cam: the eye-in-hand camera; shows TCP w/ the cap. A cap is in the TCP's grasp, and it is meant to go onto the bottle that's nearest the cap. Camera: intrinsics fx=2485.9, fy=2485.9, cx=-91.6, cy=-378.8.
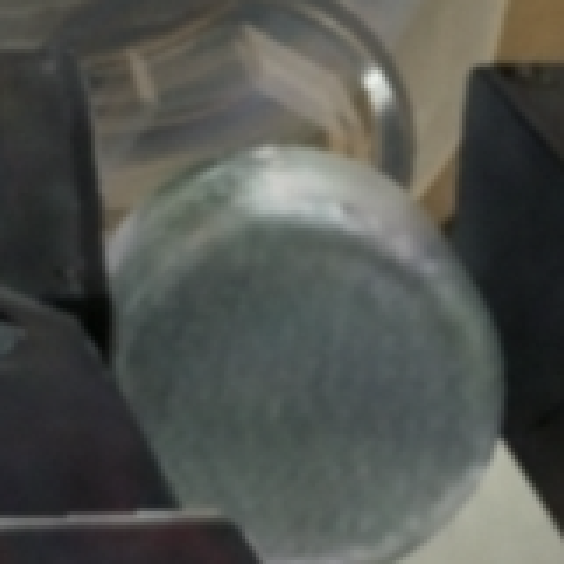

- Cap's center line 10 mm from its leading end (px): (305, 409)
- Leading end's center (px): (274, 329)
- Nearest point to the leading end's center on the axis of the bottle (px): (241, 252)

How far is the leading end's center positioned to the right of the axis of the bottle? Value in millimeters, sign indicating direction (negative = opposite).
0.3
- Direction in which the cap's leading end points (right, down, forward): [-0.05, -0.22, 0.97]

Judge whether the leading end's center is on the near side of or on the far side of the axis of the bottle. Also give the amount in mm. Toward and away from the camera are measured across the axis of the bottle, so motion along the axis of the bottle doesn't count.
Far side, 6.2 mm

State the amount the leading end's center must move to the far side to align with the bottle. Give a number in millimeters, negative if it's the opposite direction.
-6.2
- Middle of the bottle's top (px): (228, 214)
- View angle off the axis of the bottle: 30°
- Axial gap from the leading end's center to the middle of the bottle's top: 5.1 mm
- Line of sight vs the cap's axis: 31°
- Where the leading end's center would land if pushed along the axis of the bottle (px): (260, 289)

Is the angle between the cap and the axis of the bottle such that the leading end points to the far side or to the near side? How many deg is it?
Far side, 2°

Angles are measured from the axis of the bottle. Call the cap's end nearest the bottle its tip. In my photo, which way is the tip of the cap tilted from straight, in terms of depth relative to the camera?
Away from the camera
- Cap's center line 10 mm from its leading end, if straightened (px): (305, 414)
